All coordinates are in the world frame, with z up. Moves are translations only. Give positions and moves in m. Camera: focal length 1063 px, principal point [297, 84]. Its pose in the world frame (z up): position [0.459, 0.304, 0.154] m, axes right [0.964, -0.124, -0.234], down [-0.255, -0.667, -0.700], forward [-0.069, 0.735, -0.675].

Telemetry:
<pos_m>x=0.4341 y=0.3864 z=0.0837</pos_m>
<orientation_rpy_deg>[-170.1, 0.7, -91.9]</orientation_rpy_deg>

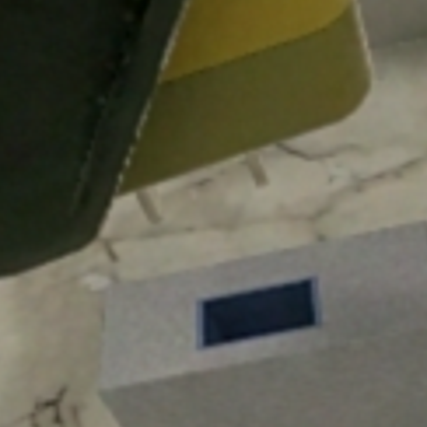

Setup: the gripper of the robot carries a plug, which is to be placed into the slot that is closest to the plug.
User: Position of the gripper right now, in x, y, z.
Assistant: x=0.4341 y=0.3864 z=0.0837
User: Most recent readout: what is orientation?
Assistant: [-170.1, 0.7, -91.9]
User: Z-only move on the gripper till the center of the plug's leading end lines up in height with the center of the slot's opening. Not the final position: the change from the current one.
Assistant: x=0.0000 y=0.0000 z=-0.0267
